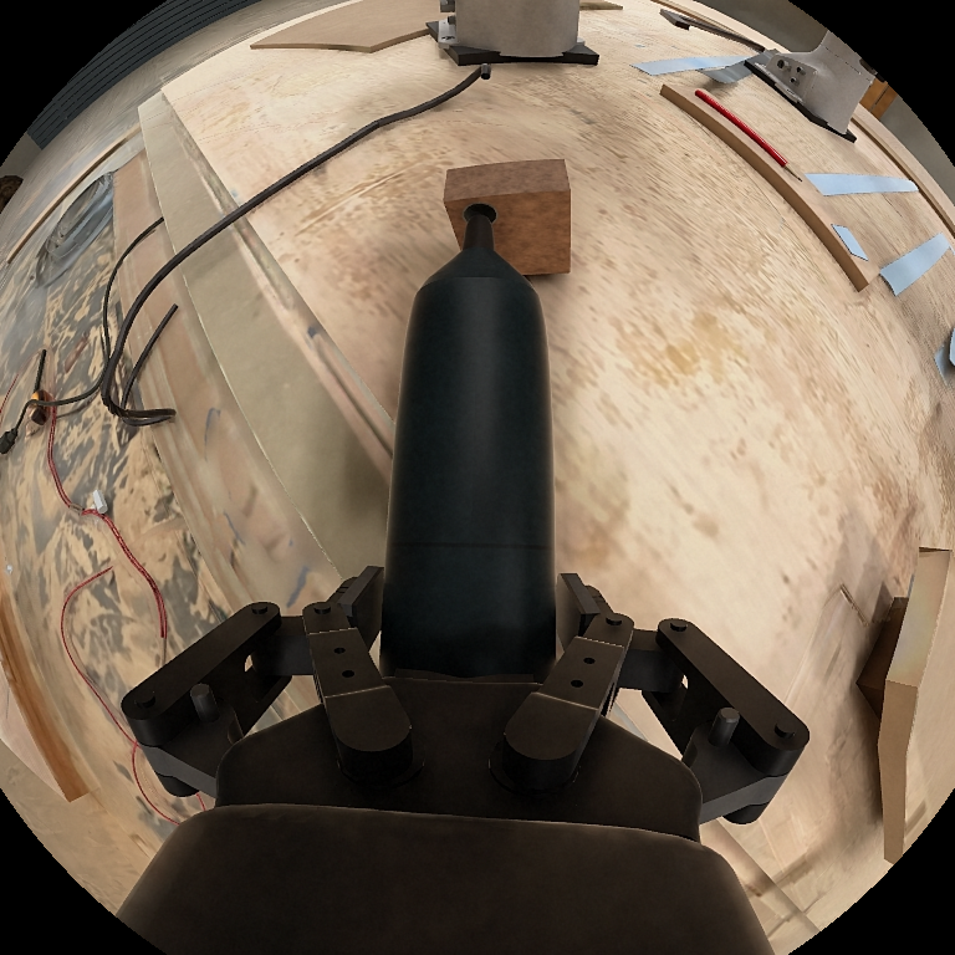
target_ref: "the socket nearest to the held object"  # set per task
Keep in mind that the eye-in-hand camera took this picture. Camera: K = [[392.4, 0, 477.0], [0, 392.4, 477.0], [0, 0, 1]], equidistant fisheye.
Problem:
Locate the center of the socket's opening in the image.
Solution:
x=480, y=215

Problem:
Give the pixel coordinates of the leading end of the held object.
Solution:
x=479, y=222

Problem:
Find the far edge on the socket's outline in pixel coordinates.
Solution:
x=479, y=226

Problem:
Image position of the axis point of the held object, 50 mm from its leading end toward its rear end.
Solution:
x=476, y=301

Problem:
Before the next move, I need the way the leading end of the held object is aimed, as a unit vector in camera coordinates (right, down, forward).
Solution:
[0.02, -0.97, 0.24]

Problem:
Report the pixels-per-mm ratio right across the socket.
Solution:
2.2

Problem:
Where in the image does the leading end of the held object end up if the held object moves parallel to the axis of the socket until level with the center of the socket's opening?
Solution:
x=479, y=217

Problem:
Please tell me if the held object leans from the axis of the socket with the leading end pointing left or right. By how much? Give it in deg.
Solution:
0 degrees

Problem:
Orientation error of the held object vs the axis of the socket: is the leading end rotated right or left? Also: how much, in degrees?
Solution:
0 degrees

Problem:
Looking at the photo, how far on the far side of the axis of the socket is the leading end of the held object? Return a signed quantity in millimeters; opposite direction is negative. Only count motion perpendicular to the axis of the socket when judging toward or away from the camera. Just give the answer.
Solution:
1.7

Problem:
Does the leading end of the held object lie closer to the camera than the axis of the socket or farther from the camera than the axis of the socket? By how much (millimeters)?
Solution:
Farther, 1.7 mm

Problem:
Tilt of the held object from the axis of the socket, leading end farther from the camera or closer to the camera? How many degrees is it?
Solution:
Farther, 4 degrees

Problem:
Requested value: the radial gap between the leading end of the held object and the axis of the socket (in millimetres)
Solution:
1.7 mm

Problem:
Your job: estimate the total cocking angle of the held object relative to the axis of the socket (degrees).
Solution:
4 degrees
